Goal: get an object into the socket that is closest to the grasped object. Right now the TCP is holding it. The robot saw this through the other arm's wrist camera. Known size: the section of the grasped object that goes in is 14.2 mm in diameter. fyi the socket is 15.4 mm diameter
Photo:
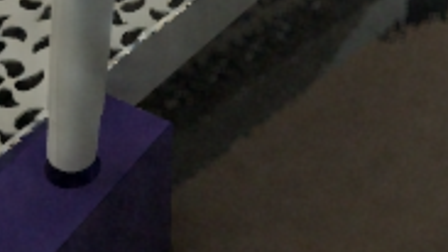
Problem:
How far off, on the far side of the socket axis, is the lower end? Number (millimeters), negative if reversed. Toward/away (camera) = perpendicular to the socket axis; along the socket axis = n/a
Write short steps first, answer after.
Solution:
Lower end at (71, 155), socket at (72, 166)
Gap along the axis ≈ 8.1 mm
Pushed straight in, it lands at (73, 177)
Its miss has a component of 10.5 px closer to the camera
Scale that way ≈ 2.78 px/mm
Offset = 10.5 / 2.78 = 3.8 mm
So: -3.8
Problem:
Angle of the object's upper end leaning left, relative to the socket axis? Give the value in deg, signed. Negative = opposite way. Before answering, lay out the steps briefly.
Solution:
Lower end at (71, 155)
30 mm back along its center line: (78, 68)
If it were straight, that would be at (64, 66)
The difference has a component of 13.0 px right
At about 4.17 px/mm, that's 13.0 / 4.17 = 3.1 mm
Its upper end leans asin(3.1 / 30) = 6° that way, so its lower end points left
So: -6
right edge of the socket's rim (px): (101, 163)
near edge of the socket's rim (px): (74, 188)
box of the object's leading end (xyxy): [46, 137, 95, 174]
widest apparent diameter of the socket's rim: 58 px
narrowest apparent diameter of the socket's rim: 42 px
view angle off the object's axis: 43 deg
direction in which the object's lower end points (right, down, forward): [-0.14, 0.85, 0.50]
